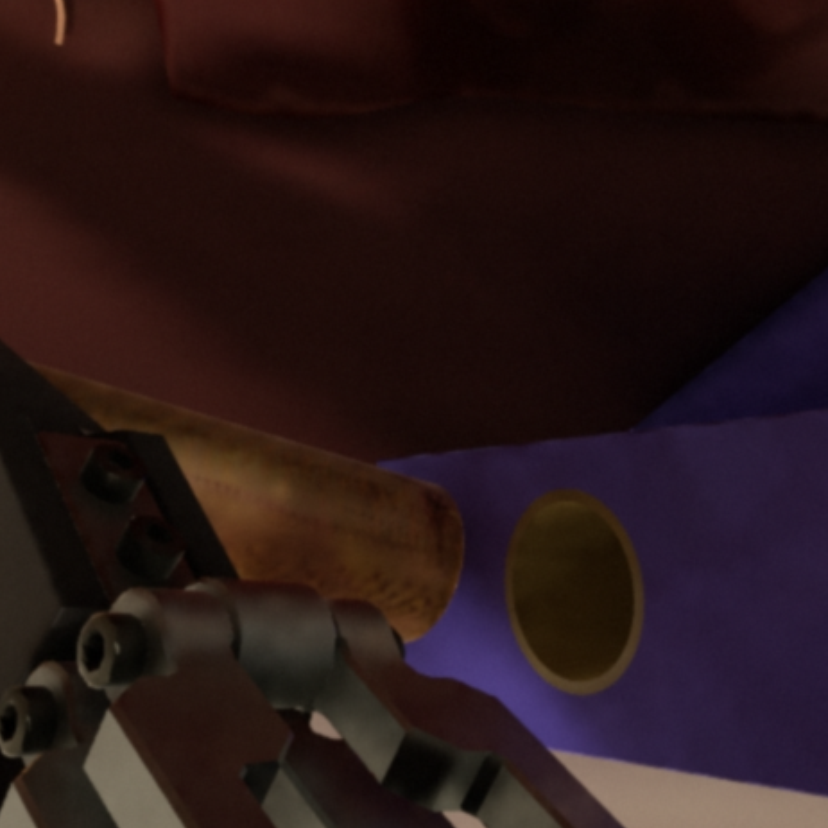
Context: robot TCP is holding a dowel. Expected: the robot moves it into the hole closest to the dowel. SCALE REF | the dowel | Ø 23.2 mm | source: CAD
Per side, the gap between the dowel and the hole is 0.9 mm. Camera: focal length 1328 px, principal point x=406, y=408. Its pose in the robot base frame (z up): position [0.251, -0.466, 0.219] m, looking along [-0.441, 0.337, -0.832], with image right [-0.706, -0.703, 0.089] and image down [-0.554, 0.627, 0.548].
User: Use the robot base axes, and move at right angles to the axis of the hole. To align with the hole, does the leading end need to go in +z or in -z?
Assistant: +z
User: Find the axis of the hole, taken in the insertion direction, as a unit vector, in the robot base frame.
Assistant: [-0.83, -0.38, -0.41]
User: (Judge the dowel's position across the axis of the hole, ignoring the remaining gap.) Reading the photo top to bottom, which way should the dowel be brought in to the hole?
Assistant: Toward the bottom
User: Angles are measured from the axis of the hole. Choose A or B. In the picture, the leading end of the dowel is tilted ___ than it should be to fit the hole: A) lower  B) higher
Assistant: A
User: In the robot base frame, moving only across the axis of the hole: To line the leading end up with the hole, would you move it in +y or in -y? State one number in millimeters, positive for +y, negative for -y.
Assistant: -10.6
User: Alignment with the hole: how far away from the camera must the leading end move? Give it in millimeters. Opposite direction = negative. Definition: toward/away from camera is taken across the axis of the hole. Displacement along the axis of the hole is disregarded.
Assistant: -17.5
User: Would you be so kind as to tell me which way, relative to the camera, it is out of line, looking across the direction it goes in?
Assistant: Away from the camera
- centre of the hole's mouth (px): x=569, y=591
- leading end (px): x=419, y=563
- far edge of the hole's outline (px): x=512, y=595
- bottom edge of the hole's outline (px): x=579, y=682
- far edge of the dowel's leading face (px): x=375, y=568
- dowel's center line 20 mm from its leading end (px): x=301, y=532
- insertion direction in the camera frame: [0.82, 0.00, 0.58]
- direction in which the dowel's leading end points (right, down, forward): [0.81, 0.27, 0.51]
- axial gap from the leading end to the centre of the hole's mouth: 12.7 mm
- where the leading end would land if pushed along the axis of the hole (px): x=487, y=557
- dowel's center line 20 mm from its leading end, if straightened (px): x=300, y=573
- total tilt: 16°
